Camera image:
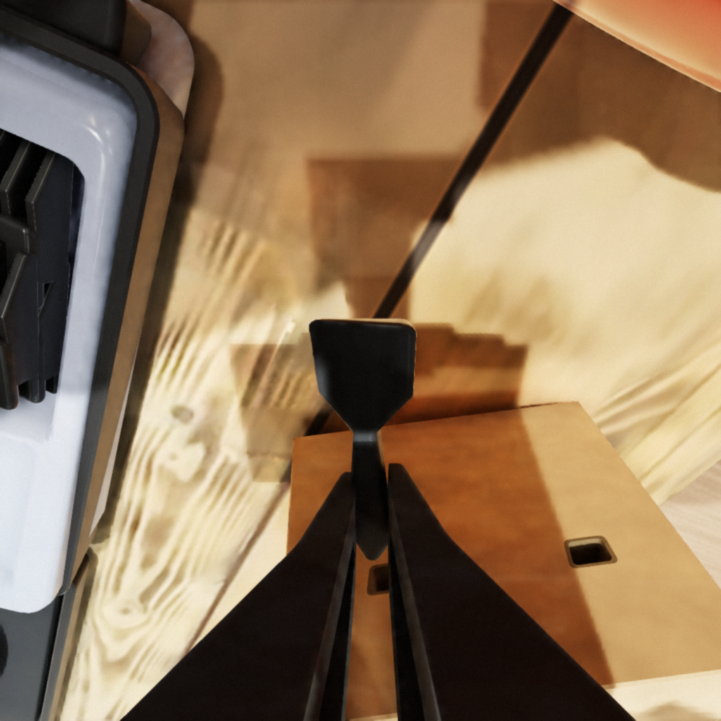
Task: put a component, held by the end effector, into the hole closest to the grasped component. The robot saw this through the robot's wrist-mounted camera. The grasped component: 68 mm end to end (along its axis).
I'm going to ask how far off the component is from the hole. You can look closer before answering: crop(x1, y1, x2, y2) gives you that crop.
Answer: crop(270, 450, 500, 680)
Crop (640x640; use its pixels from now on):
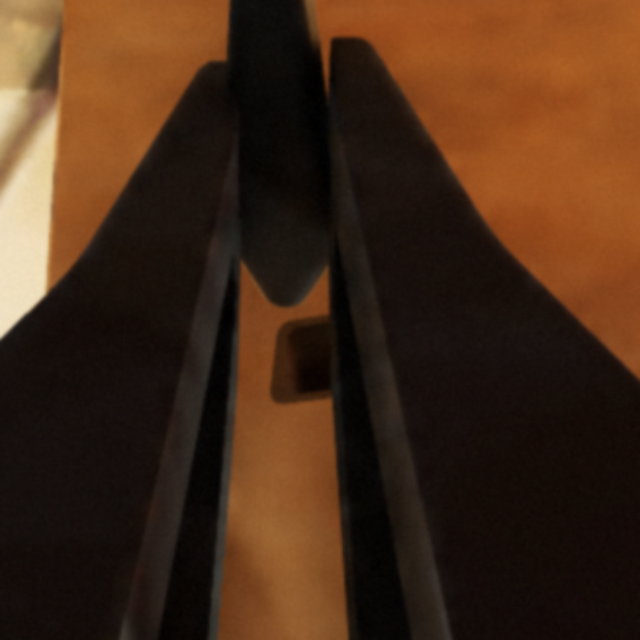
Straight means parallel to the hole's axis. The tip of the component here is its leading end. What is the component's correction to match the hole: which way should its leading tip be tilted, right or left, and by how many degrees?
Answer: Right, 3.3 degrees
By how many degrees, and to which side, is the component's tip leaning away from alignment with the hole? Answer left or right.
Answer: 3.3 degrees, left
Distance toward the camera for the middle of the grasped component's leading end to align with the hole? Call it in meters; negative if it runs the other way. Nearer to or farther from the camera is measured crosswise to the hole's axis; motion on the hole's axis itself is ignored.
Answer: -0.0038
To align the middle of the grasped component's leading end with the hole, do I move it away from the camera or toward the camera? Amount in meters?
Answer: away, 0.0038 m
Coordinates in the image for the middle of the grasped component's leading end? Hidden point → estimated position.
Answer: (290, 290)
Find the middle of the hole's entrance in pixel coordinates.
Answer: (333, 354)
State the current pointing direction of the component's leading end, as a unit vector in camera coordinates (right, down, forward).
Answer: [0.05, 0.84, 0.54]
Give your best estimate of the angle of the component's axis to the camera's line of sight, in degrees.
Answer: 35.2°
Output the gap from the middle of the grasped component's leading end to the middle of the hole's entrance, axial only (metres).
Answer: 0.0162 m
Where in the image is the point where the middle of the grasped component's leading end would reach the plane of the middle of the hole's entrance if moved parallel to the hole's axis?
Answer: (305, 395)
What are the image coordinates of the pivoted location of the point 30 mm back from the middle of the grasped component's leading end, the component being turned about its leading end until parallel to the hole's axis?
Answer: (257, 49)
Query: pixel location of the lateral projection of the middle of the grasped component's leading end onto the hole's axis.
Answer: (321, 249)
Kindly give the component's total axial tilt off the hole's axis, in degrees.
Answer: 3.3°
